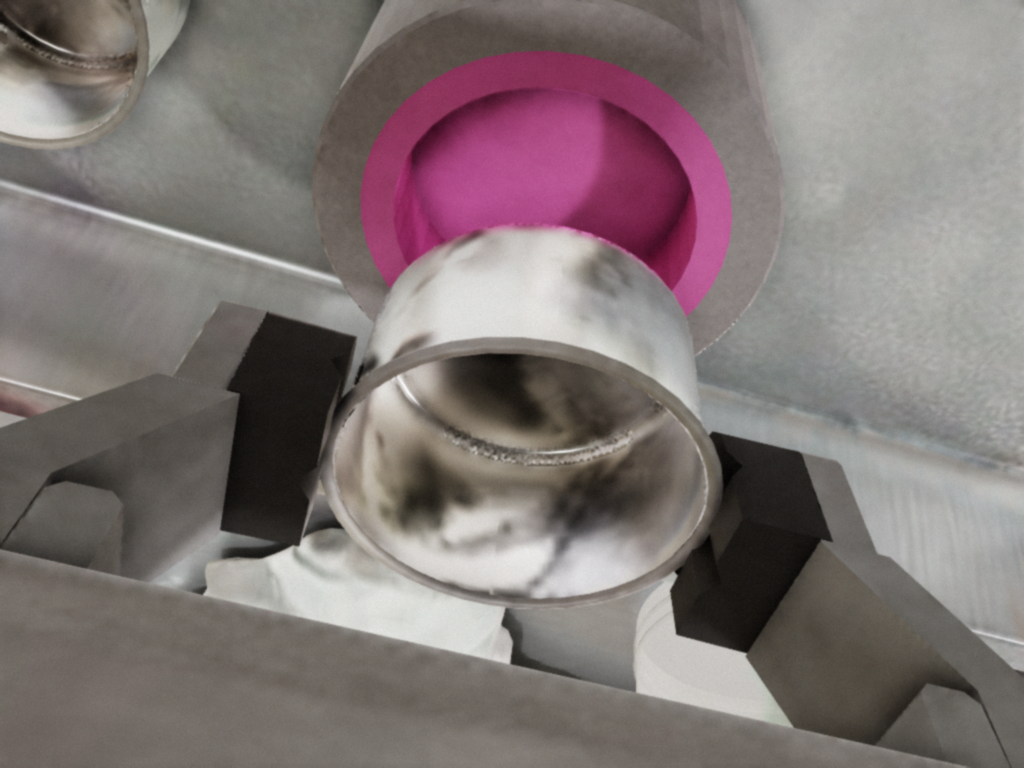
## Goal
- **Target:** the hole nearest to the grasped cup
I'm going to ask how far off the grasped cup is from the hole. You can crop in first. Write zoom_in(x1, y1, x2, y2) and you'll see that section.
zoom_in(250, 0, 840, 590)
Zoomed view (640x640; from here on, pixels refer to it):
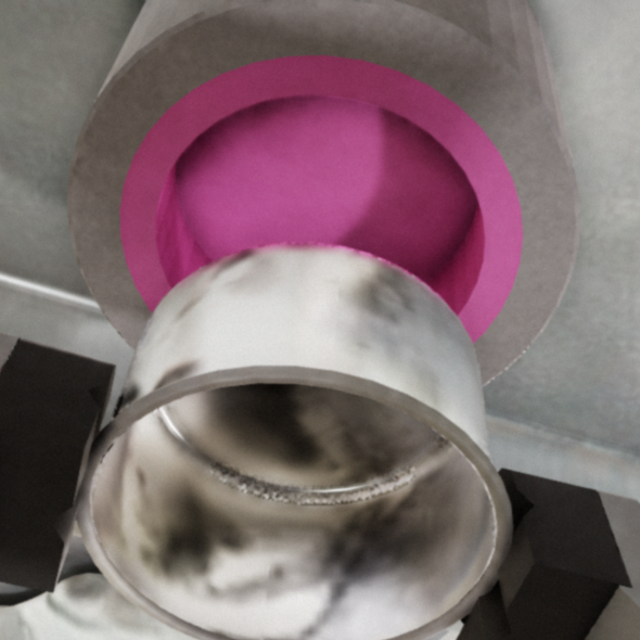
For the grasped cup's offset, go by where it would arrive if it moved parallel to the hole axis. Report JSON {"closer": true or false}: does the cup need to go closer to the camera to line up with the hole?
{"closer": true}
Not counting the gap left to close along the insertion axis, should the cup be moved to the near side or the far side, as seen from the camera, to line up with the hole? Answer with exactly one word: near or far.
near
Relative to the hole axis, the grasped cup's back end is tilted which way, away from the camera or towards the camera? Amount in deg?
Towards, 0.7°
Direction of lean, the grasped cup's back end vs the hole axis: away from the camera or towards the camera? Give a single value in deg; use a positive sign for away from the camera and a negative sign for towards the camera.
-0.7
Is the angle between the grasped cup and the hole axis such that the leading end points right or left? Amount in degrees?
Left, 0.6°
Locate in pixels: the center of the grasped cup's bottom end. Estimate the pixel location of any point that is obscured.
(307, 378)
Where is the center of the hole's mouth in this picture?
(317, 249)
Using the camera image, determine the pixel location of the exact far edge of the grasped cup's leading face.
(292, 491)
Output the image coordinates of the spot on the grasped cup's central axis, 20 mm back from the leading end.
(293, 508)
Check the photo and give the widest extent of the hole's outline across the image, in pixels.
330 px
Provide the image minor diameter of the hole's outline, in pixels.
276 px
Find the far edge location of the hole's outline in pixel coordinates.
(302, 371)
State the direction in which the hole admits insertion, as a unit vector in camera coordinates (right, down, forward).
[0.10, -0.69, 0.72]
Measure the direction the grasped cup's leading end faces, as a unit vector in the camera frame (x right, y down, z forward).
[0.09, -0.68, 0.73]
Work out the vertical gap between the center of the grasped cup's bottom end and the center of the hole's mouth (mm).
21 mm
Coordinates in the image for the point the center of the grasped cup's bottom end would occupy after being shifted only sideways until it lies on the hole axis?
(303, 356)
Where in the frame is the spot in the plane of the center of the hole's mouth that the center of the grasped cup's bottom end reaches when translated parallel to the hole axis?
(321, 271)
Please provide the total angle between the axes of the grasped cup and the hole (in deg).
0.9°
